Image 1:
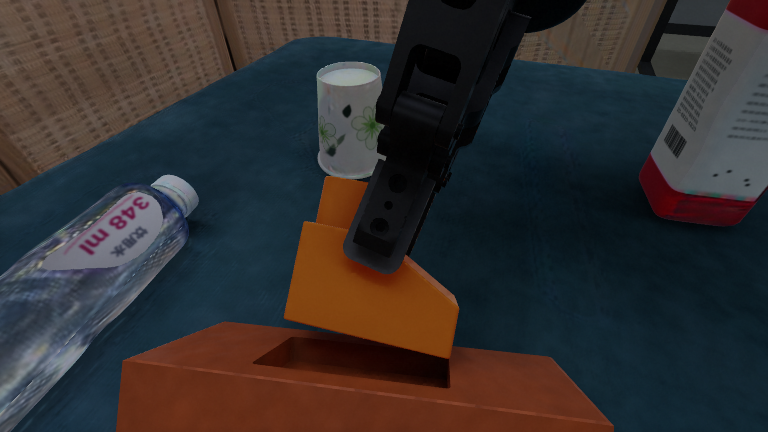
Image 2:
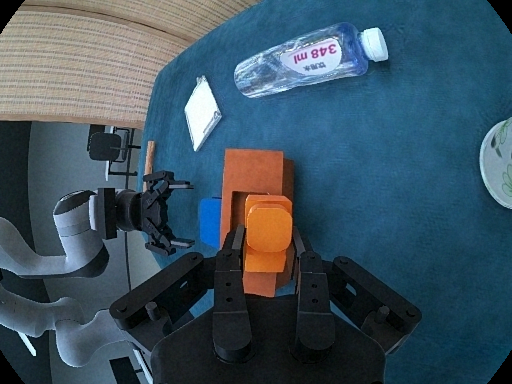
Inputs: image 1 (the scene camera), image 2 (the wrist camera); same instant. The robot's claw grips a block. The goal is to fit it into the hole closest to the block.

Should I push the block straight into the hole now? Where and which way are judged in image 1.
No. Tilt the block's back end 7.6° to the left, pivoting on its leading end. Shift the block 4 mm to the left and 15 mm toward the viewer. Then push it straight in.
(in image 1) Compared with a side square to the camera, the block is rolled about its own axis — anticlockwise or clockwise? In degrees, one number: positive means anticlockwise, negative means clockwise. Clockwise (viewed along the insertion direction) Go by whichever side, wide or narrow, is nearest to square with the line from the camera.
-7.1
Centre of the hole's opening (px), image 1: (358, 358)
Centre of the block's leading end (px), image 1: (370, 328)
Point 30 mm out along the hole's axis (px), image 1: (363, 276)
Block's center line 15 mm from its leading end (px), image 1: (377, 292)
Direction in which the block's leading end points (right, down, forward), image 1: [-0.19, 0.98, -0.05]
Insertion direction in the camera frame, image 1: [-0.06, 1.00, -0.05]
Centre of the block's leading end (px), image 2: (265, 230)
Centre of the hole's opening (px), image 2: (248, 227)
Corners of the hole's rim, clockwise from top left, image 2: (231, 190), (269, 192), (265, 262), (228, 260)
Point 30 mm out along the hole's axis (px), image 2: (246, 232)
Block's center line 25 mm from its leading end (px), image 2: (266, 239)
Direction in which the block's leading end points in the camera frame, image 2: [0.01, -0.08, 1.00]
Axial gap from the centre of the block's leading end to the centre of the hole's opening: 7 mm
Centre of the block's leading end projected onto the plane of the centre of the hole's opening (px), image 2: (265, 229)
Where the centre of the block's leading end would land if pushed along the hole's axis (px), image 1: (369, 346)
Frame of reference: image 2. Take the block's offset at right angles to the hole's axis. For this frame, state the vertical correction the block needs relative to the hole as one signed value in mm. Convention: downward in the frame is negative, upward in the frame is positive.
+2 mm
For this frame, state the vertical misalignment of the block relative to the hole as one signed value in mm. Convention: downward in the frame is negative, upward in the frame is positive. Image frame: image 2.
-2 mm
